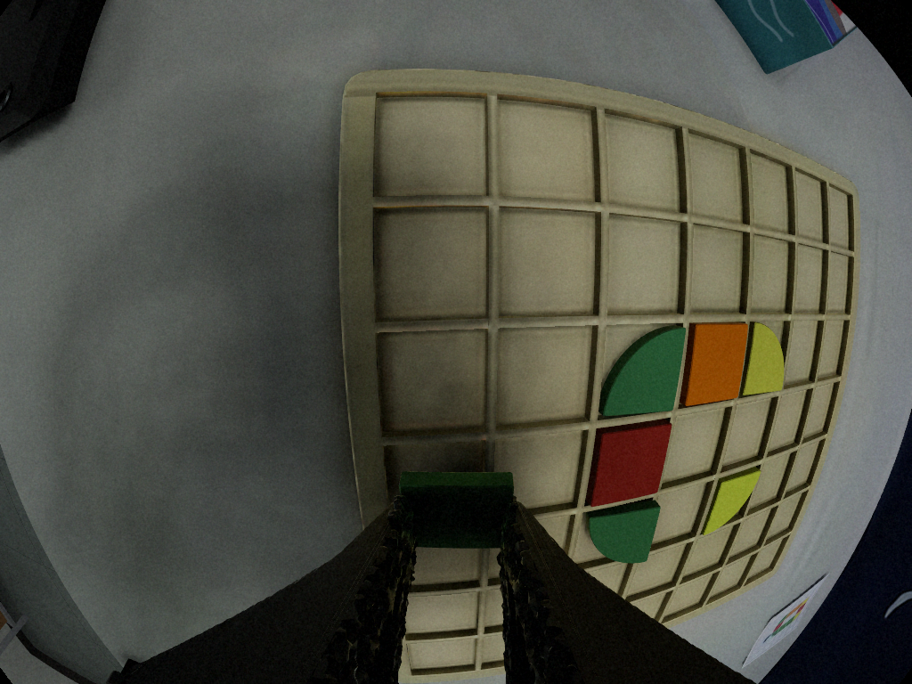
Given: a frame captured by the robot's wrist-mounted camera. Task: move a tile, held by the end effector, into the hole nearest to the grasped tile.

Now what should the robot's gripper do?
Tilt the tile's back end 11° to the right and 14° nearer to the camera, pivoting on its leading end. Move the tile 5 mm to the left. Then slide it straight in.
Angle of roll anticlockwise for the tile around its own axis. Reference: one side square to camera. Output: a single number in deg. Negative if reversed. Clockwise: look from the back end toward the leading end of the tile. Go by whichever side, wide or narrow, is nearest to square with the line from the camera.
3
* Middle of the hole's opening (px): (435, 487)
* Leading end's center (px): (458, 506)
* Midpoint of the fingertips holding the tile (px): (457, 516)
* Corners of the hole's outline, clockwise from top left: (381, 444), (486, 439), (484, 521), (389, 527)
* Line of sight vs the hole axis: 33°
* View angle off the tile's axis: 51°
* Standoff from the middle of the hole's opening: 10 mm
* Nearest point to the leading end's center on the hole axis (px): (438, 508)
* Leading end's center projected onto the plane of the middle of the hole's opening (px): (453, 485)
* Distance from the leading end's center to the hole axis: 5 mm
